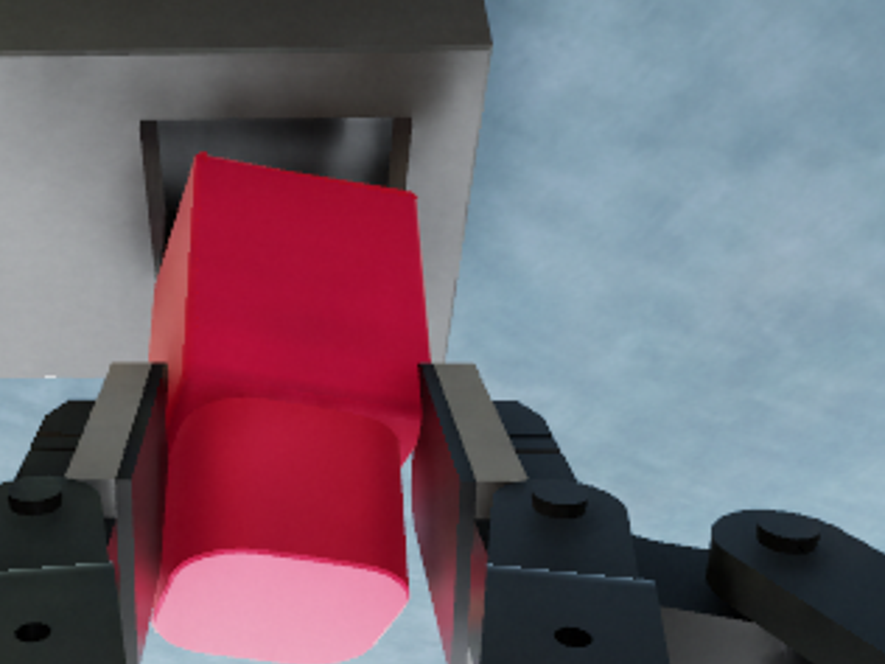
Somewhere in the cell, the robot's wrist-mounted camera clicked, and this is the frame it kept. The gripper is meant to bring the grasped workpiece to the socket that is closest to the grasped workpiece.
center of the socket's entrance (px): [275, 218]
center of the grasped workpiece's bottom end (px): [279, 244]
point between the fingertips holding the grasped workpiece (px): [291, 454]
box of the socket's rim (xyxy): [138, 116, 413, 305]
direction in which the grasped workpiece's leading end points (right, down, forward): [0.02, -0.78, 0.62]
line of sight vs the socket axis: 43°
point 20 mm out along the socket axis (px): [276, 319]
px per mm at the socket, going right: 6.8
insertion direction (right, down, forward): [0.02, -0.74, 0.67]
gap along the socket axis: 4.0 mm
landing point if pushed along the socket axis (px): [278, 225]
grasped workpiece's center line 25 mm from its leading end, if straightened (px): [280, 377]
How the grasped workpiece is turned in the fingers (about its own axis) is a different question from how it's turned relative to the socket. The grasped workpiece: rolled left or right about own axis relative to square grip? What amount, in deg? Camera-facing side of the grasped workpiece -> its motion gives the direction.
15° right
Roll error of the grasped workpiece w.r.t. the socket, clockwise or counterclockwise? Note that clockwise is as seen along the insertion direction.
clockwise
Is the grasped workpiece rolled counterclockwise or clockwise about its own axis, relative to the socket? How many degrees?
15° clockwise
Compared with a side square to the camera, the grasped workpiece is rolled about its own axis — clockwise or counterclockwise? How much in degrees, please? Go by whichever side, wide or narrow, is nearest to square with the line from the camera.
15° clockwise
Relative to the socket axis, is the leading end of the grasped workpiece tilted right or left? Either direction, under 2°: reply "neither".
neither
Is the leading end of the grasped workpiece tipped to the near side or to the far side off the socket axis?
near side
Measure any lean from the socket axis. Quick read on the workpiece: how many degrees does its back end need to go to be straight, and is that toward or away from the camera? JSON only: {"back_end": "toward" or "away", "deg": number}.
{"back_end": "toward", "deg": 4}
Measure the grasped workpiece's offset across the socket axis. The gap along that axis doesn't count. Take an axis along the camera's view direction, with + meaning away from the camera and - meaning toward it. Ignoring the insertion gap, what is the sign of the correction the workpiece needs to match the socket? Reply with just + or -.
-
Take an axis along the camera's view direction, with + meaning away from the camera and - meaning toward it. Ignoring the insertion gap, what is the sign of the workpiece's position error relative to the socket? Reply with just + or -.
+
